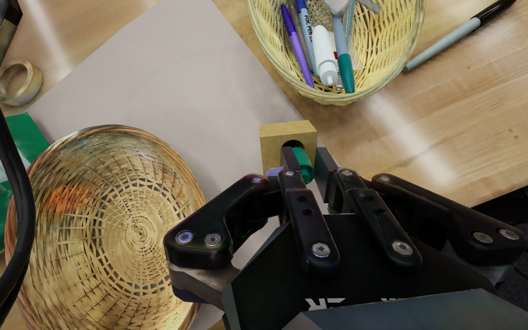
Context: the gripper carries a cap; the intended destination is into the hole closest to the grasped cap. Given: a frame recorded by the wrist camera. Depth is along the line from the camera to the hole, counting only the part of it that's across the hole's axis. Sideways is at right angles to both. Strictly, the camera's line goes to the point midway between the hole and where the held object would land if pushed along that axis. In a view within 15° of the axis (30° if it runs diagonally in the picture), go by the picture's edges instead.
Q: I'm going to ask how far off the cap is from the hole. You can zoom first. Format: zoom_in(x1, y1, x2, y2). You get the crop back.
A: zoom_in(240, 110, 340, 210)
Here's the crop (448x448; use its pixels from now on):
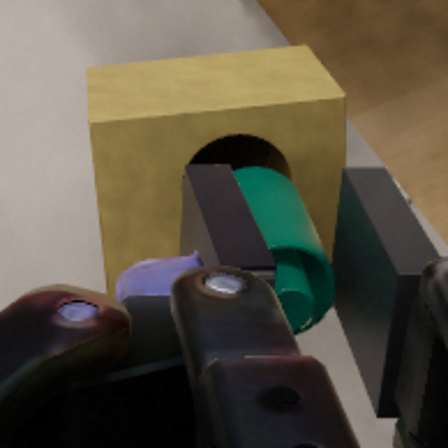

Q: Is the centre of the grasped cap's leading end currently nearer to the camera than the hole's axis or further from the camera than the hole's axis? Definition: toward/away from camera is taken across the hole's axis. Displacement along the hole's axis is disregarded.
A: Further

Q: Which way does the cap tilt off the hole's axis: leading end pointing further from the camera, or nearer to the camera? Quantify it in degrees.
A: 0 degrees

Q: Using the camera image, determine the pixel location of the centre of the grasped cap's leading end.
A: [251, 216]

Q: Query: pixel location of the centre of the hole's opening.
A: [236, 187]

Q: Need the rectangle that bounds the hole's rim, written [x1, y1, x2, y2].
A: [181, 134, 292, 238]

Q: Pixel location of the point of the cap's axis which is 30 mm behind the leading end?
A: [282, 292]

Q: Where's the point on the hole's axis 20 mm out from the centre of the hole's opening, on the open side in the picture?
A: [254, 233]

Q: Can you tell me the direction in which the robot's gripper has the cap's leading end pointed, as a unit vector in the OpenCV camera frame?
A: [-0.04, -0.41, 0.91]

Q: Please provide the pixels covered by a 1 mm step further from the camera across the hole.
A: 5.2

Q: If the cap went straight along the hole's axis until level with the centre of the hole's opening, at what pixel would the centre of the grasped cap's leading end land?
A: [251, 215]

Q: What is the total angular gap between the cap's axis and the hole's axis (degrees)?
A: 1 degree
